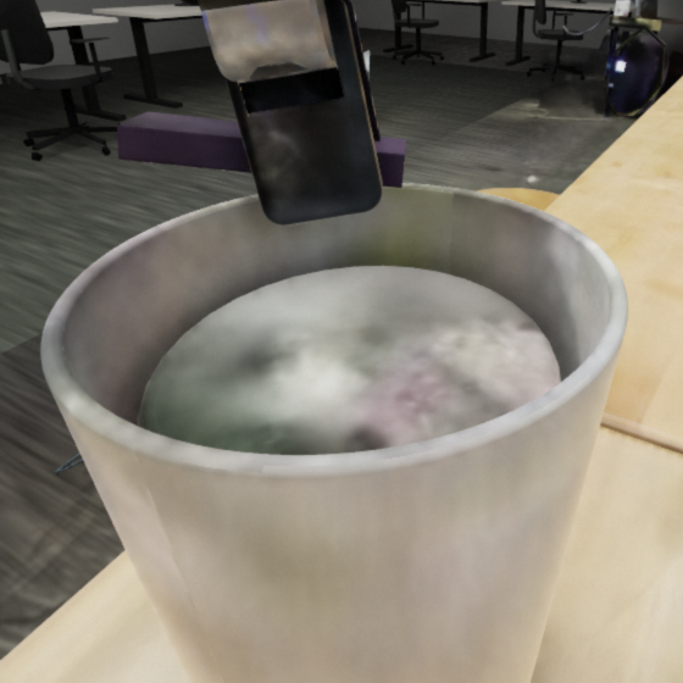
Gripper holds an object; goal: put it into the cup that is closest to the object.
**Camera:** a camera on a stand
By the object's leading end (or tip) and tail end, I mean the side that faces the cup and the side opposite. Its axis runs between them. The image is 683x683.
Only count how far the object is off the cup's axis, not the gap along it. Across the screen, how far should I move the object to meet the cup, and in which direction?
15 mm to the right

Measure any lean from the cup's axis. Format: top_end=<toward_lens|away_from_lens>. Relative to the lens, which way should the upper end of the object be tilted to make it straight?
top_end=toward_lens

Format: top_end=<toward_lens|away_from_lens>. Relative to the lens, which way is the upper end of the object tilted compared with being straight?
top_end=away_from_lens

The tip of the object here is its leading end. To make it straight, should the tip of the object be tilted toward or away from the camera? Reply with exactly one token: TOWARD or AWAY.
AWAY

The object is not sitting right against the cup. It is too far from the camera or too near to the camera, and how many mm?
Too far from the camera, by 20 mm.

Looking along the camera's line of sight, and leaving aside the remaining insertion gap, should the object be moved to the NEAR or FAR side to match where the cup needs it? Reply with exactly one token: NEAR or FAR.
NEAR

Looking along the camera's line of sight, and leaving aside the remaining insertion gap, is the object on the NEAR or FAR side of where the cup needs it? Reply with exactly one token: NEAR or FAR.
FAR

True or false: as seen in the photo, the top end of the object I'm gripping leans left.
False
